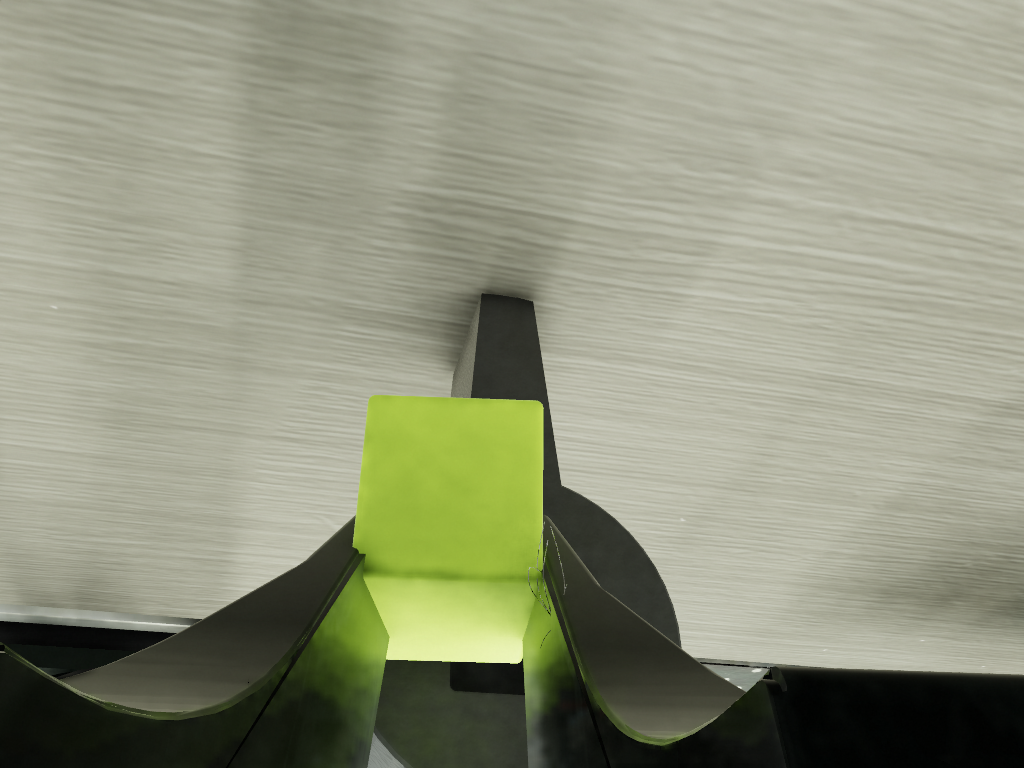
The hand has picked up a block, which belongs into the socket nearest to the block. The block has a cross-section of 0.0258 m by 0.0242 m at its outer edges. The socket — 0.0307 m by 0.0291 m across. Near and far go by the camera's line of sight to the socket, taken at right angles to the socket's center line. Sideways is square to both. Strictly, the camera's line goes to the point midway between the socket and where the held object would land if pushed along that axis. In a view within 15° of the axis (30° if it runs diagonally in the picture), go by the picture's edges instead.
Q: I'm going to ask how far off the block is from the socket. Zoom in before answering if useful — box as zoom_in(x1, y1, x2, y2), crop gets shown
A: zoom_in(240, 268, 740, 768)
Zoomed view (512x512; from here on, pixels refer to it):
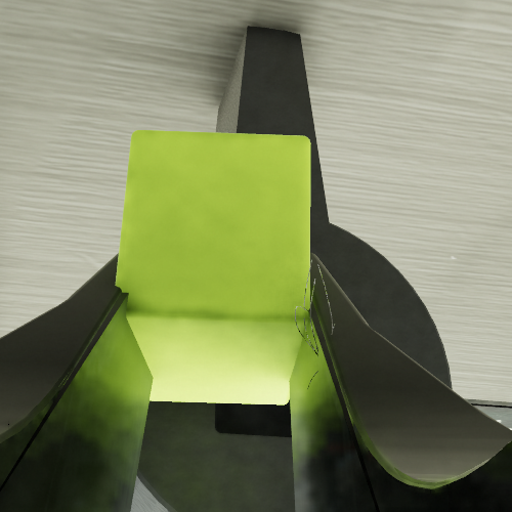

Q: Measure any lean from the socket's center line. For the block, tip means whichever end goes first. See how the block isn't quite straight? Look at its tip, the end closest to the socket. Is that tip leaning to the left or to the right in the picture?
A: Right

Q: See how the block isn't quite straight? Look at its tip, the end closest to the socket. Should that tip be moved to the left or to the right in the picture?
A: Left

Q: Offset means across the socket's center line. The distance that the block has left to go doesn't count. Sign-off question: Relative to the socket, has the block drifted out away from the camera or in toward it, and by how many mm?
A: In toward the camera, 15.6 mm

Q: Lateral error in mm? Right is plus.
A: -13.7 mm

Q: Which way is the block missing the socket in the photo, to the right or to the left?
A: It's missing it to the left.

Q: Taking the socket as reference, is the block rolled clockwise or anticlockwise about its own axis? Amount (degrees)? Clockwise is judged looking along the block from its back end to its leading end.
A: 1 deg clockwise

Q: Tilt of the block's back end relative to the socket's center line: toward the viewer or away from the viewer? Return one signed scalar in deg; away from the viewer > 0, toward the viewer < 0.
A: -14

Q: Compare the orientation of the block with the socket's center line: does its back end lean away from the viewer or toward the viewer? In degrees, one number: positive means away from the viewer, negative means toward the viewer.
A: -14

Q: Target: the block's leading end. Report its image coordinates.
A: (221, 328)

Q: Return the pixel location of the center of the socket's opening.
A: (284, 363)

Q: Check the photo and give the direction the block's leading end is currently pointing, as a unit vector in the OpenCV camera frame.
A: [-0.04, 0.48, 0.88]

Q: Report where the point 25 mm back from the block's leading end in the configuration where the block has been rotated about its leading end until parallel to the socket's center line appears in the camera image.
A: (255, 262)

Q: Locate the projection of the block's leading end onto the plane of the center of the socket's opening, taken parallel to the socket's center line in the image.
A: (190, 388)
